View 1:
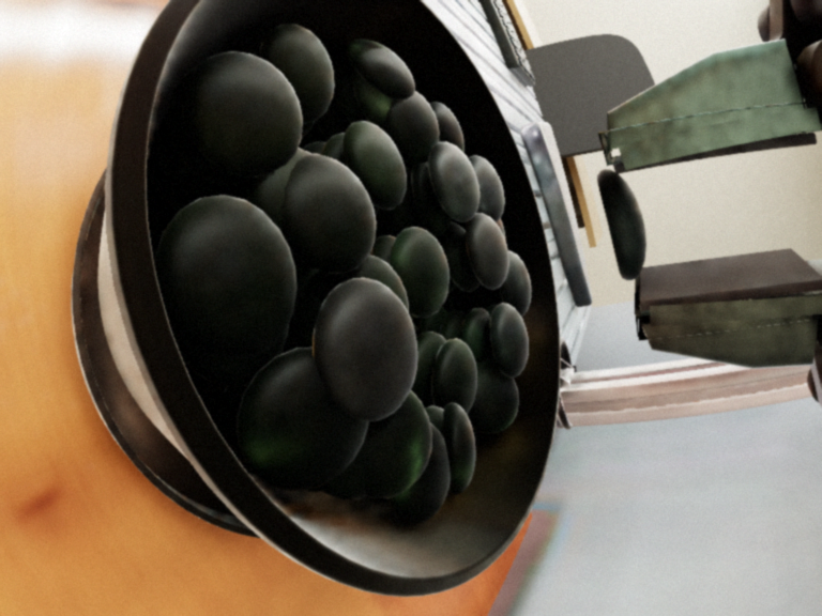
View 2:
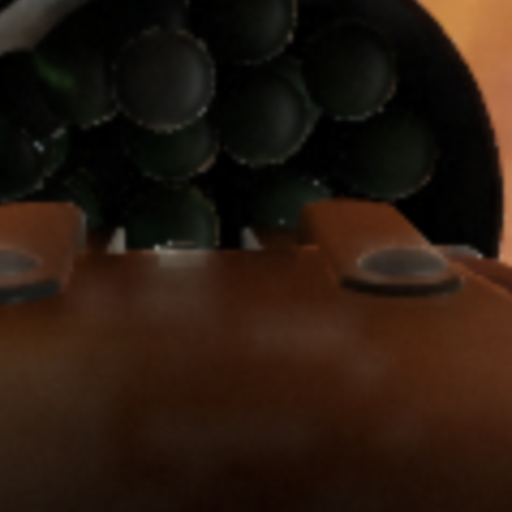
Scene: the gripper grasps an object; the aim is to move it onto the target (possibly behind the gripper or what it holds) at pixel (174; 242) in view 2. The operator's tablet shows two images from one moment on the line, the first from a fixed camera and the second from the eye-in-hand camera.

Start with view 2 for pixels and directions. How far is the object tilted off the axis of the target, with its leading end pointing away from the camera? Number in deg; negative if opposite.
0

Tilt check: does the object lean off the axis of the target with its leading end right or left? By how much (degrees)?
left, 1°

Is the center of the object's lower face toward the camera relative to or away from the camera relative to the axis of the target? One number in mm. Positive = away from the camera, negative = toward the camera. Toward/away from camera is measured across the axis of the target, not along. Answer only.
-2

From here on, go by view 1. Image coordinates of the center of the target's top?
(439, 263)

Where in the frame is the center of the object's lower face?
(609, 226)

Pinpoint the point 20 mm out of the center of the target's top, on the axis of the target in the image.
(523, 243)

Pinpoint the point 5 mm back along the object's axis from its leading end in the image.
(634, 221)

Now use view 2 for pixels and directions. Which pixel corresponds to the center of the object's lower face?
(181, 296)

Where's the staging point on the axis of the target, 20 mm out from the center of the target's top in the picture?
(178, 272)

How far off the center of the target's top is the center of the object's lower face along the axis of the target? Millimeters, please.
38 mm

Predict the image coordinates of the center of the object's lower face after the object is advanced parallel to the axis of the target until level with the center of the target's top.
(174, 235)

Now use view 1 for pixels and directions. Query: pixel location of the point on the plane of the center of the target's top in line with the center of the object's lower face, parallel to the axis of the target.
(436, 265)
